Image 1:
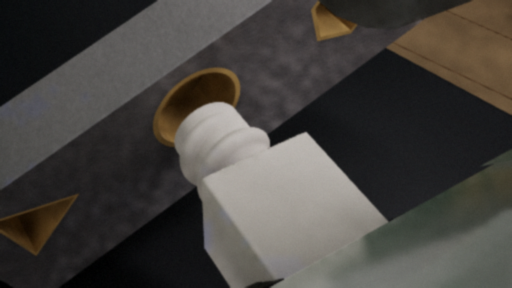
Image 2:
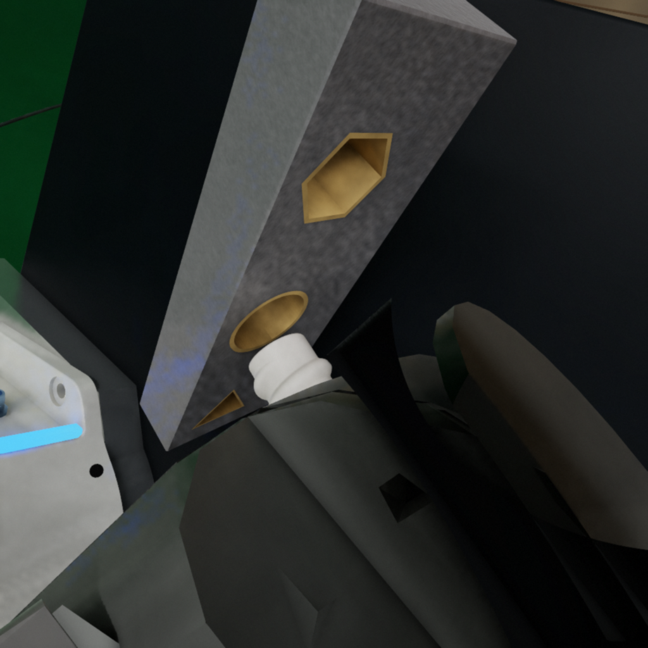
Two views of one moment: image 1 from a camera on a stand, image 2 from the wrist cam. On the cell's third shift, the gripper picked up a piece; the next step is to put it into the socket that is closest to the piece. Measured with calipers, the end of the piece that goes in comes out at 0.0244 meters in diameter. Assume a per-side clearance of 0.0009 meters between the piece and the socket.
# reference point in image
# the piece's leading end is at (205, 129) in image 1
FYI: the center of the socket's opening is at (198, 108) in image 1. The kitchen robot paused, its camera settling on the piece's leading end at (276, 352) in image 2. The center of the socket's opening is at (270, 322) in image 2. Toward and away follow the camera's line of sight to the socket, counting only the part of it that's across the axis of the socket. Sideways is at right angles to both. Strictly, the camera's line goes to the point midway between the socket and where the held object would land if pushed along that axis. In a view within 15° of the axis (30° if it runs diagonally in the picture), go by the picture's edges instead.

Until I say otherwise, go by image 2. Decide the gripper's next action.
Tilt the piece's tail end 3 degrees to the right, pivoting on its leading end. Shift the piece 4 mm to the right. Then push it straight in.
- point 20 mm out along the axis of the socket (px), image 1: (235, 154)
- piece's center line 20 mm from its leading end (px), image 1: (242, 177)
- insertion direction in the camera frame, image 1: [-0.57, -0.65, 0.51]
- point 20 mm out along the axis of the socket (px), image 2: (305, 371)
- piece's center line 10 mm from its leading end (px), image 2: (292, 378)
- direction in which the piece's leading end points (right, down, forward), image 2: [-0.53, -0.78, 0.34]
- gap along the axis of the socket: 9 mm
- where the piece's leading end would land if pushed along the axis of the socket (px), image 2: (260, 329)
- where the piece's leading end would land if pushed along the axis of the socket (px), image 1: (188, 108)

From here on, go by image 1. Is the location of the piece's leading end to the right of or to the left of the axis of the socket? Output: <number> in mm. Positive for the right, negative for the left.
-2

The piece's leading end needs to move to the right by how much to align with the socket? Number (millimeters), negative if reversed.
2

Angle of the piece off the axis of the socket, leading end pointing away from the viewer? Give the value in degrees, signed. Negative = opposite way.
3

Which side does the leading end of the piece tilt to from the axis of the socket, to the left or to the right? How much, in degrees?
1 degree right

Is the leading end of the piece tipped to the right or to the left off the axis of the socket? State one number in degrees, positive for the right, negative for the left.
1
